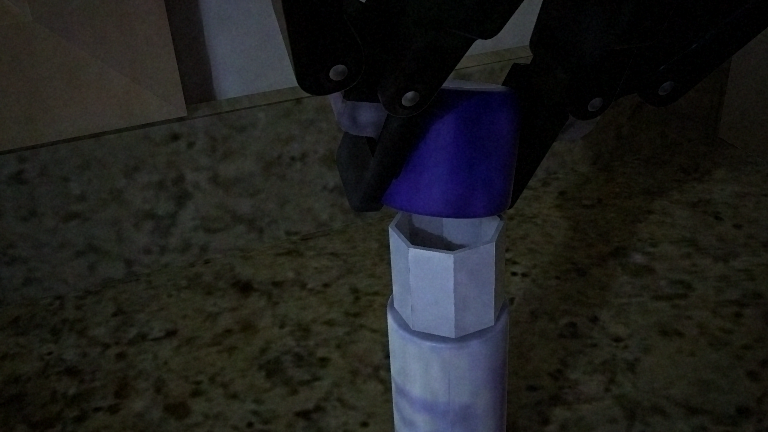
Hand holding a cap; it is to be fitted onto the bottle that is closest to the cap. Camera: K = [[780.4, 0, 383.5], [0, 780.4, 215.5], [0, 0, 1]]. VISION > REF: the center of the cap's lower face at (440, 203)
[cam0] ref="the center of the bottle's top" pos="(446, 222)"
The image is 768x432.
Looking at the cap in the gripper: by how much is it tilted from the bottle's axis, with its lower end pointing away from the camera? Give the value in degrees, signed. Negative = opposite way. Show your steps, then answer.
If it were straight, the cap would be seen about 60° from end-on
It's seen about 77° from end-on
Its top leans 77 - 60 = 17° away from the camera, so its lower end points toward the camera
=> -17
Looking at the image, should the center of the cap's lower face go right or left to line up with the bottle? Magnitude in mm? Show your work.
Lower end at (440, 203), bottle at (446, 222)
Gap along the axis ≈ 6.4 mm
Pushed straight on, it lands at (441, 223)
Its miss has a component of 5.6 px left
Scale that way ≈ 3.73 px/mm
Offset = 5.6 / 3.73 = 1.5 mm
=> right, 1.5 mm
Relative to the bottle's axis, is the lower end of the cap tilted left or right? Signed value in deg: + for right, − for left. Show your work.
Lower end at (440, 203)
30 mm back along its center line: (450, 88)
If it were straight, that would be at (437, 96)
The difference has a component of 13.1 px right
At about 4.01 px/mm, that's 13.1 / 4.01 = 3.3 mm
Its top leans asin(3.3 / 30) = 6° that way, so its lower end points left
=> -6
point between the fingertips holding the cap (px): (422, 190)
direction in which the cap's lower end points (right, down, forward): [-0.07, 0.97, 0.24]
